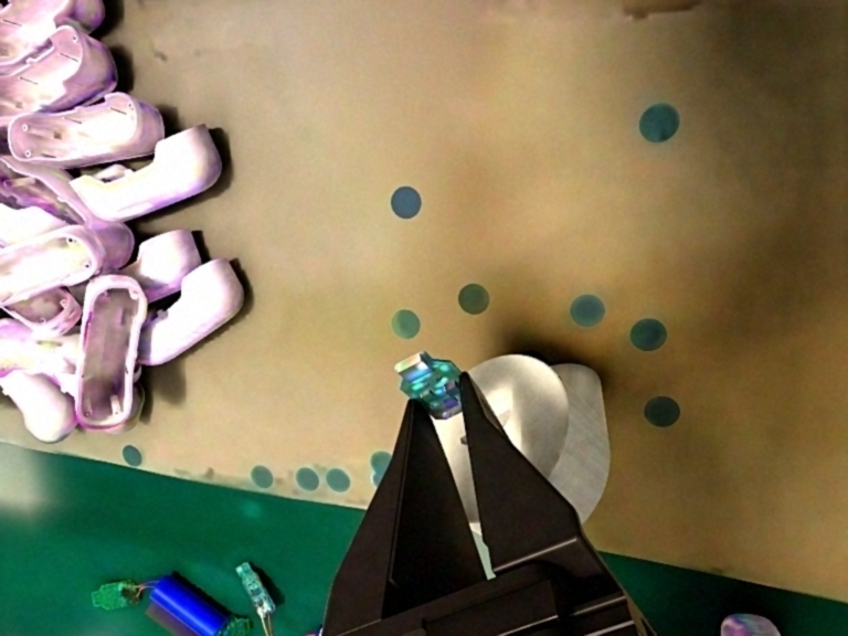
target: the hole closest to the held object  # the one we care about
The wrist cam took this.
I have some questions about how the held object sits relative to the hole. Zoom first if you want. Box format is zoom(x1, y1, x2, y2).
zoom(310, 270, 590, 550)
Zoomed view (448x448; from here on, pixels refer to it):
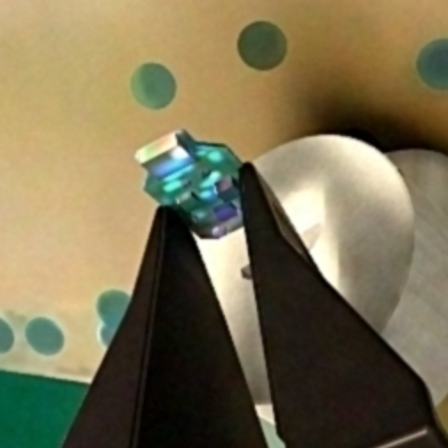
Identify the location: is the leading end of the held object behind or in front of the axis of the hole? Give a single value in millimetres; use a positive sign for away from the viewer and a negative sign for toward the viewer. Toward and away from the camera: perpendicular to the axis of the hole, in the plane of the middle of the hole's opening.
-3.8
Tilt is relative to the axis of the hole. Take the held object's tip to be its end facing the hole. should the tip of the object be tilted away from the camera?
no
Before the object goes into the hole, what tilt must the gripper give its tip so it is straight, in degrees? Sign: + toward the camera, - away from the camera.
+11.8°
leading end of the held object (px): [244, 226]
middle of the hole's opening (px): [282, 257]
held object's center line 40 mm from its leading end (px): [157, 143]
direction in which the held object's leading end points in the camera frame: [0.49, 0.54, 0.69]
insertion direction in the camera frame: [0.64, 0.55, 0.54]
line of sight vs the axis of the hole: 44.7°
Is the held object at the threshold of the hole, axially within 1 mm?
no
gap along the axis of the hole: 19.9 mm
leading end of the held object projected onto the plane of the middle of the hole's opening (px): [292, 262]
